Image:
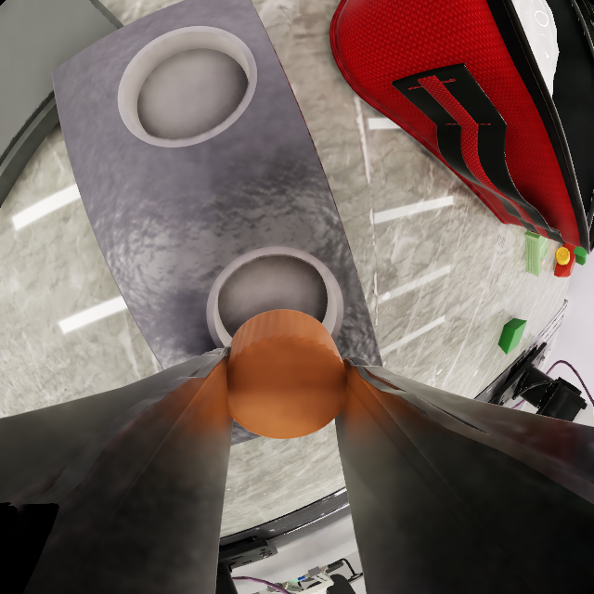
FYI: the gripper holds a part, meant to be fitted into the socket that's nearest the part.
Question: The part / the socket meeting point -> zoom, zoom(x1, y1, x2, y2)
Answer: zoom(120, 190, 410, 480)
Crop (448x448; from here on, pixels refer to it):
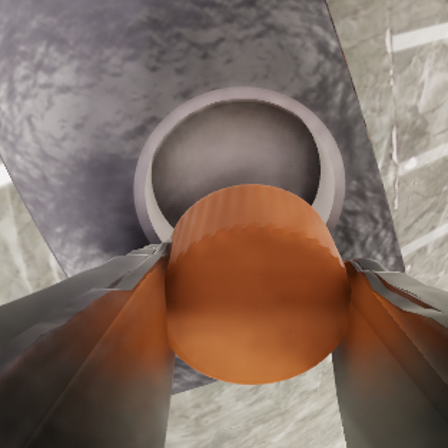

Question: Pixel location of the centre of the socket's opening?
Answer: [241, 195]

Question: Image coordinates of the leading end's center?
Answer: [250, 263]

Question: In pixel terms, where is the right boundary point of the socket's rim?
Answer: [333, 173]

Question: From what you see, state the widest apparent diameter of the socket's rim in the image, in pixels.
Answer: 190 px

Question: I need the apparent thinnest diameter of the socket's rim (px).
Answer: 177 px

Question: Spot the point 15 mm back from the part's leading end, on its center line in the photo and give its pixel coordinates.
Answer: [256, 316]

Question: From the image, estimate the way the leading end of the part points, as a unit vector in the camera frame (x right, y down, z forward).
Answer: [-0.10, -0.29, 0.95]

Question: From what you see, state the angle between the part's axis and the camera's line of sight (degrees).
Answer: 29 deg

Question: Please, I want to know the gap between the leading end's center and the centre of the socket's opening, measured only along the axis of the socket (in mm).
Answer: 2.0 mm

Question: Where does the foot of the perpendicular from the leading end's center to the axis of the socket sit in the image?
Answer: [242, 199]

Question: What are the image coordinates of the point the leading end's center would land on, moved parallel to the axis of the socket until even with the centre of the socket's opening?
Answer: [249, 258]

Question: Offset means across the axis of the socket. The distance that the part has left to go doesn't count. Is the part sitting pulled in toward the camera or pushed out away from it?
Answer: Pushed out away from the camera, 11.6 mm.

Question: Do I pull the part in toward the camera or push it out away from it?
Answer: Pull it in toward the camera, 11.6 mm.

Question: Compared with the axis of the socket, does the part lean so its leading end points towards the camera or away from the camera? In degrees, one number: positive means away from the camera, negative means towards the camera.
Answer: +1
